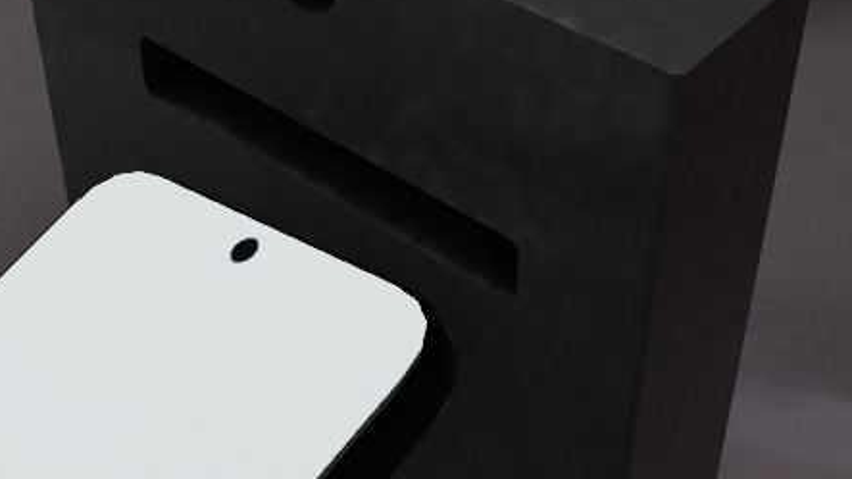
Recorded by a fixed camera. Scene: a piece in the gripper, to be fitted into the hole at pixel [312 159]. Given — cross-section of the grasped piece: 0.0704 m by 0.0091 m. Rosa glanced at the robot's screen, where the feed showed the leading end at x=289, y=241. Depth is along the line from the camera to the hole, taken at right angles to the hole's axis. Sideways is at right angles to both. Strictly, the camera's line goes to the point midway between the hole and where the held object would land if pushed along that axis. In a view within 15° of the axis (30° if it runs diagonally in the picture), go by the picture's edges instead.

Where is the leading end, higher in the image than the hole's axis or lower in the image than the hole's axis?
Lower

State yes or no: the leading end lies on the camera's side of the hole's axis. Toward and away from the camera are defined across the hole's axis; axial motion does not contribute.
Yes

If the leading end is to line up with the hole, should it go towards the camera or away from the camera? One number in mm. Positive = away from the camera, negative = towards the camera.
9

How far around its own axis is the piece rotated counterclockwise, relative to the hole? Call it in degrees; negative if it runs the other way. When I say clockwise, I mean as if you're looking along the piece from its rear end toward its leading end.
14

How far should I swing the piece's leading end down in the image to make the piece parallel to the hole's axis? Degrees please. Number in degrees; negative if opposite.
10

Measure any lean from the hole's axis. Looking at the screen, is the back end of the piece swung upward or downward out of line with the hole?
downward

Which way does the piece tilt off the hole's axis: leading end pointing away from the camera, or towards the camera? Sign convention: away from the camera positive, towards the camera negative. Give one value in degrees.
-13
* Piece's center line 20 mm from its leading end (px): x=187, y=351
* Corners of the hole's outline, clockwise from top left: x=137, y=32, x=519, y=244, x=515, y=307, x=145, y=91
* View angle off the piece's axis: 73°
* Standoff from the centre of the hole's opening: 16 mm
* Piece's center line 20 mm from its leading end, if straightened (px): x=179, y=324
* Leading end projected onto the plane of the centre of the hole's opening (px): x=370, y=179
